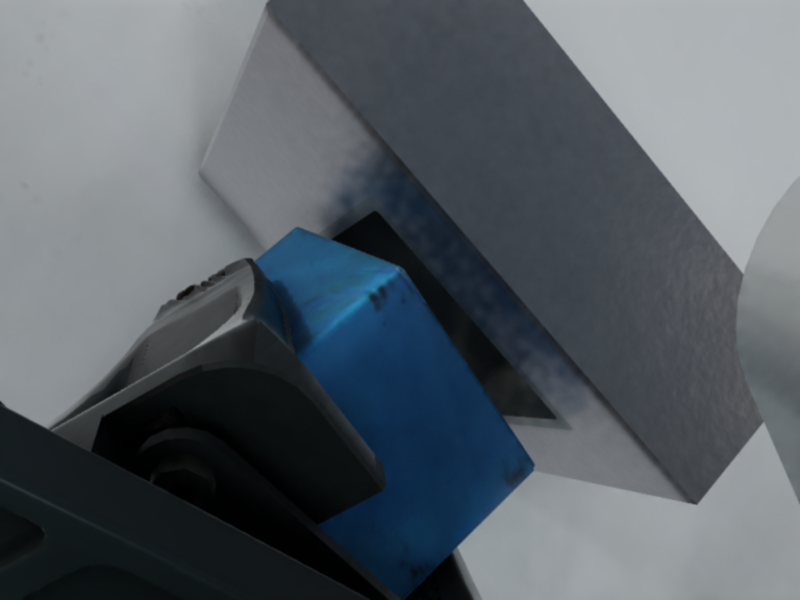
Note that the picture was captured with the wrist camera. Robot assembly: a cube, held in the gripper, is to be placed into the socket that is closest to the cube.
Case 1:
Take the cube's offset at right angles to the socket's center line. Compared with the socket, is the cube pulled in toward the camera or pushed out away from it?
Pulled in

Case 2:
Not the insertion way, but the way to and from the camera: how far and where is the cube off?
7.0 mm too close to the camera

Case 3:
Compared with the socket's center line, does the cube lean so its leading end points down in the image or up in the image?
Down

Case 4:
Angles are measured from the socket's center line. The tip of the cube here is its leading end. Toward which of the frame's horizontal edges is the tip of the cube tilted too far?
Toward the bottom edge

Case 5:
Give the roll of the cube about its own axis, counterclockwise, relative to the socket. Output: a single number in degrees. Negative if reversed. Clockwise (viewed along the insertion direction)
-18.7

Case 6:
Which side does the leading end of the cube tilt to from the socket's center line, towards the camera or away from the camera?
Towards

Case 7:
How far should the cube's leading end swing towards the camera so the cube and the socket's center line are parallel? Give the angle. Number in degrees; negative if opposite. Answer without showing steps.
-3.9

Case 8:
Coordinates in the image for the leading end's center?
[410, 338]

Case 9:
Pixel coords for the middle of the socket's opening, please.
[421, 326]

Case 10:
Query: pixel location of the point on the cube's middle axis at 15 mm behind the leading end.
[353, 389]

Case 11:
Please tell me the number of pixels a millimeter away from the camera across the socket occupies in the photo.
1.4

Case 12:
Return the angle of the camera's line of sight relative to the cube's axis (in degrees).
78.4°

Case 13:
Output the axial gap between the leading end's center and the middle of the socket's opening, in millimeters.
5.5 mm

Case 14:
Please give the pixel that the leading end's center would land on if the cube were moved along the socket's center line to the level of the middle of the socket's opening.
[429, 319]

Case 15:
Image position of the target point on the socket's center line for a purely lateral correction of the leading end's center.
[403, 344]
